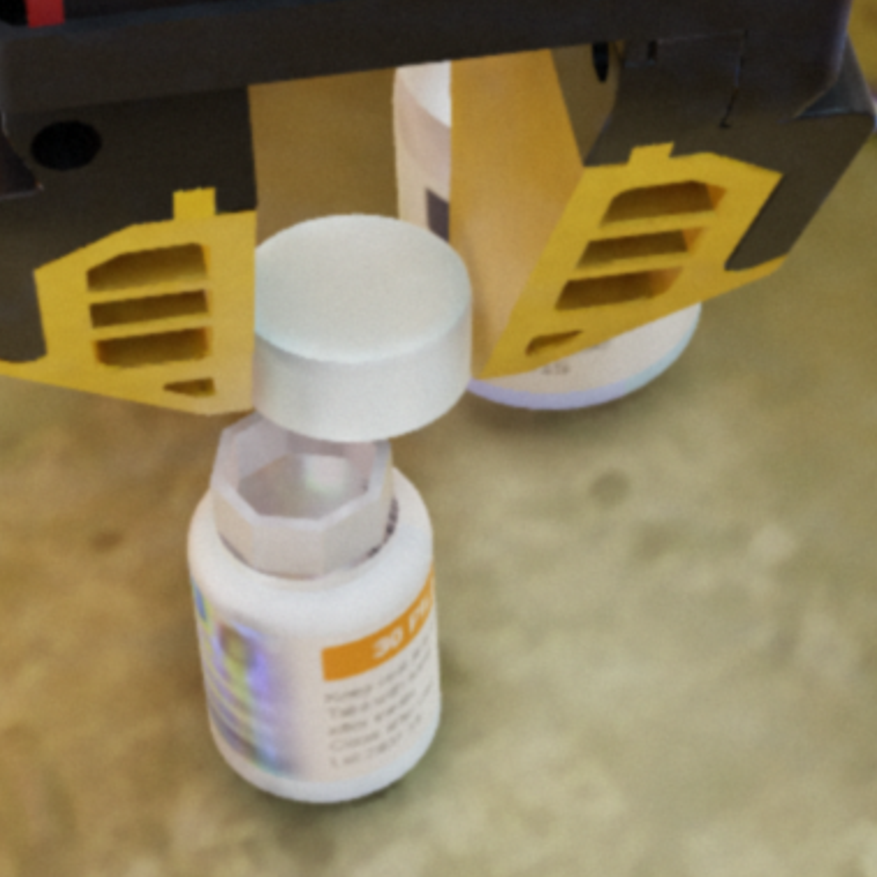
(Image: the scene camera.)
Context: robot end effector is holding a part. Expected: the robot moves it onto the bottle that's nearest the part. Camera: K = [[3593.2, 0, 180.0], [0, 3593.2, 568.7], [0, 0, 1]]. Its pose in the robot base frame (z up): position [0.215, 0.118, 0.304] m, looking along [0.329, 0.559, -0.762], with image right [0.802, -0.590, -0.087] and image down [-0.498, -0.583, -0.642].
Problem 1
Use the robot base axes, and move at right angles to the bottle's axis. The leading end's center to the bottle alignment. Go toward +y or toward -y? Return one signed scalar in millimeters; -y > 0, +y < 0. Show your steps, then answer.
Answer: Move to the right ≈ -6.1 mm, along [0.83, -0.57, 0.00]
Move away from the viewer ≈ -7.9 mm, along [0.57, 0.83, 0.00]
y: -6.1 × -0.57 + -7.9 × 0.83 = -3.1 mm
Answer: 3.1
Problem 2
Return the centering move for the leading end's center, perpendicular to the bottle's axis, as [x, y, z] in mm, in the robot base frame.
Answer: [-9.5, -3.1, 0.0]
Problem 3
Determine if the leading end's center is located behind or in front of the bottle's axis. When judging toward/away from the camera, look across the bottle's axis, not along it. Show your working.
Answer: Leading end at (354, 368), bottle at (302, 463)
Gap along the axis ≈ 5.1 mm
Pushed straight on, it lands at (356, 402)
Its miss has a component of 57.0 px away from the viewer
Scale that way ≈ 7.19 px/mm
Offset = 57.0 / 7.19 = 7.9 mm
Answer: Behind
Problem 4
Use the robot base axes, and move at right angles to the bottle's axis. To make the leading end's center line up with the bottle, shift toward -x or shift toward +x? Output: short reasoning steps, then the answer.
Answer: Move to the right ≈ -6.1 mm, along [0.83, -0.57, 0.00]
Move away from the viewer ≈ -7.9 mm, along [0.57, 0.83, 0.00]
x: -6.1 × 0.83 + -7.9 × 0.57 = -9.6 mm
Answer: -x
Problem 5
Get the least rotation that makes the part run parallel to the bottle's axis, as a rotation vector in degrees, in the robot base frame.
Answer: [4, -6, 0]
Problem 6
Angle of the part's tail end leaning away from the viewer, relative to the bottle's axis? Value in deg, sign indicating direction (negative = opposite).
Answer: 7
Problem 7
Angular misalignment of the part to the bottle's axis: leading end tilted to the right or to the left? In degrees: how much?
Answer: 2° left
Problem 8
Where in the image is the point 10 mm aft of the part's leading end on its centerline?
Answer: (352, 291)
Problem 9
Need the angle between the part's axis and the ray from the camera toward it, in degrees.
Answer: 50
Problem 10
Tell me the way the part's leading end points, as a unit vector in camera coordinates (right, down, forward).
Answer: [0.05, 0.73, 0.68]
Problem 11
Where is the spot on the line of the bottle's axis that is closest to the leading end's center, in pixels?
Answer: (299, 430)
